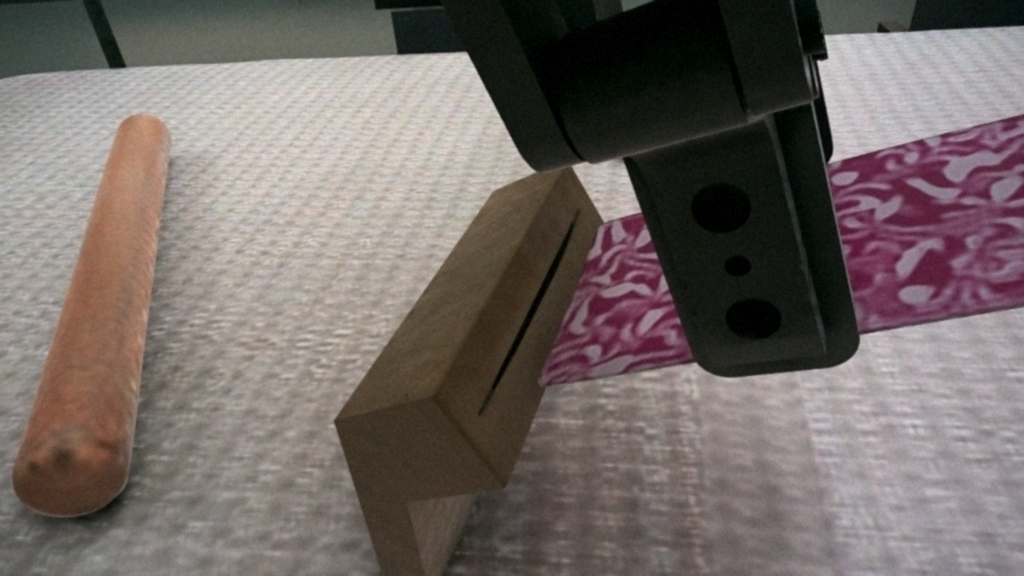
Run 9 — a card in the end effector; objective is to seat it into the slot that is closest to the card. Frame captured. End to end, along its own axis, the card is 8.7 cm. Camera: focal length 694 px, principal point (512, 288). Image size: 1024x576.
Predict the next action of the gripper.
Swing the card's back end 4° toward the top of the picture and 4° to the near side, pivoting on its leading end. Move the card 2 mm toward the top of the picture and 2 mm to the near side. Then guide it straight in.
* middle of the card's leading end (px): (571, 296)
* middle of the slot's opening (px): (540, 296)
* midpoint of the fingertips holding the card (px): (776, 232)
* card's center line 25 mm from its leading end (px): (688, 269)
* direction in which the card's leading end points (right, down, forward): [-0.85, 0.20, 0.48]
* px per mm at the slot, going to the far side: 2.4
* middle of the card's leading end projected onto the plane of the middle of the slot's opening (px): (546, 303)
